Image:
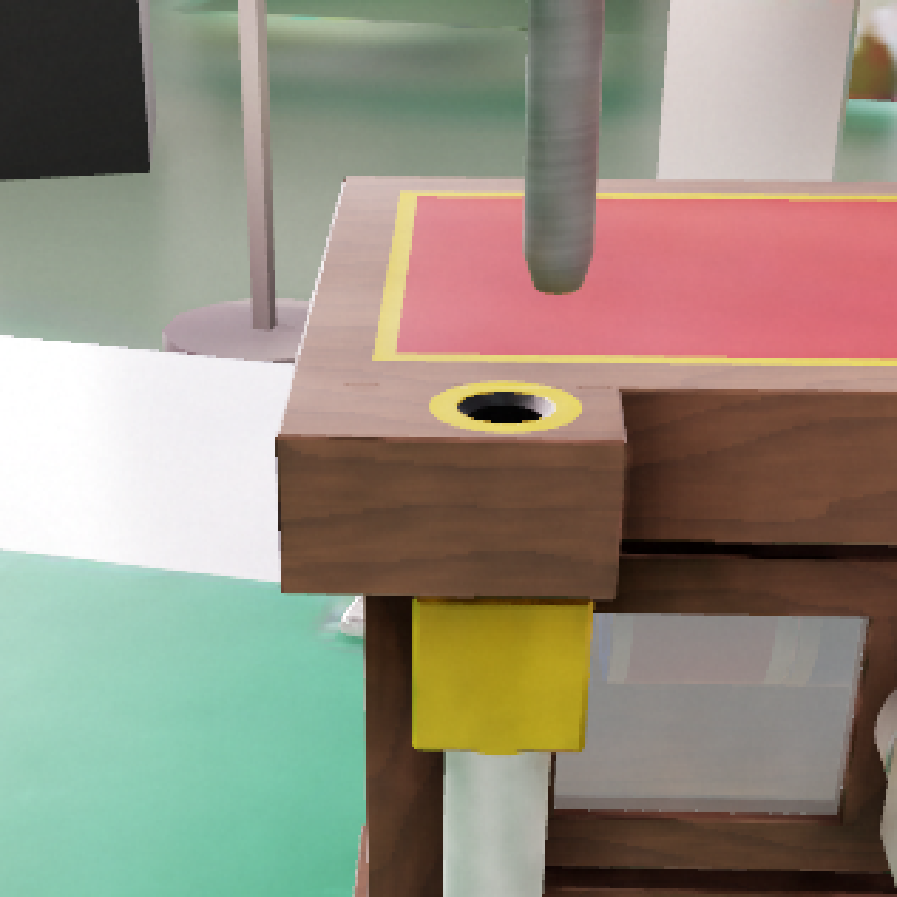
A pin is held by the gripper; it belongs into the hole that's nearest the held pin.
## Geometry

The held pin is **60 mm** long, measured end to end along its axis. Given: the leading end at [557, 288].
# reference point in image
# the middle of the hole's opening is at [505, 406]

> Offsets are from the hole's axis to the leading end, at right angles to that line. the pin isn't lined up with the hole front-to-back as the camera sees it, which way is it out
back, away from the camera
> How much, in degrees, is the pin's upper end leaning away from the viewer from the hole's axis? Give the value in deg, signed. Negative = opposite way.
-1
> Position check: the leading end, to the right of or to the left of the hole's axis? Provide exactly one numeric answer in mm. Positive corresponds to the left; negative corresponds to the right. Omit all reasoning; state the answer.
-4.0
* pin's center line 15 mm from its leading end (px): [563, 95]
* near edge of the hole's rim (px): [504, 421]
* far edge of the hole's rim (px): [506, 392]
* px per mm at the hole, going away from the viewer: 3.9
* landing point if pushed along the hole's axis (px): [553, 385]
